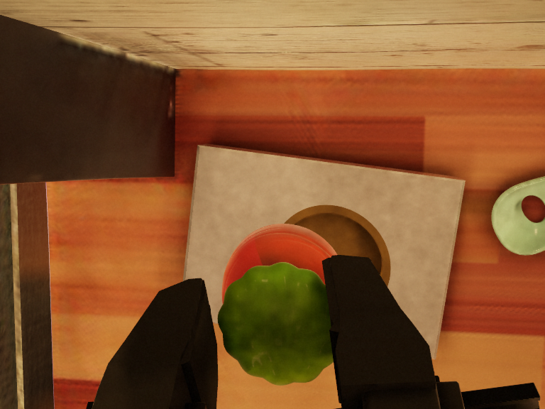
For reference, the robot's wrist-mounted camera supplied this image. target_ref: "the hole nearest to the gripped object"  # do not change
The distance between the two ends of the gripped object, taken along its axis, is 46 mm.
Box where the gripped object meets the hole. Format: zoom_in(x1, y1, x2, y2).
zoom_in(150, 70, 470, 390)
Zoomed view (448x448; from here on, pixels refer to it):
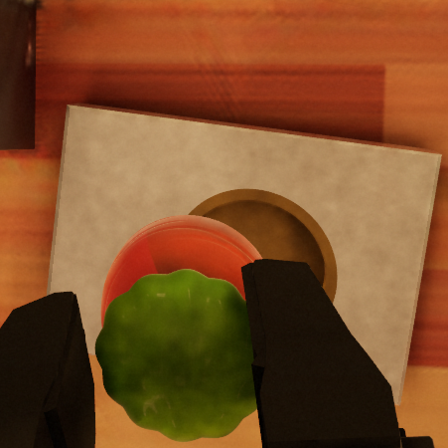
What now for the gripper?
Tilt the gripped object's back end 5 degrees left, pivoting on its leading end. Move the gripped object 10.6 mm right and 6.8 mm down in the image. Then push it straight in.
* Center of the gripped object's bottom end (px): (188, 299)
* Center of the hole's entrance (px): (248, 275)
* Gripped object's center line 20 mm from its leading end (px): (185, 323)
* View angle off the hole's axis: 13 degrees
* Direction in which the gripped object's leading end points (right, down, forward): [0.05, -0.11, 0.99]
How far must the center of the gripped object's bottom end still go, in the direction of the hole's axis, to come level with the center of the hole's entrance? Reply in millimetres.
Unclear when looking along the axis: about 36 to 63 mm. A side view would settle it.
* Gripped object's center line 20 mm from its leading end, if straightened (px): (176, 323)
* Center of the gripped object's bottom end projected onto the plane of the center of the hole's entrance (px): (210, 250)
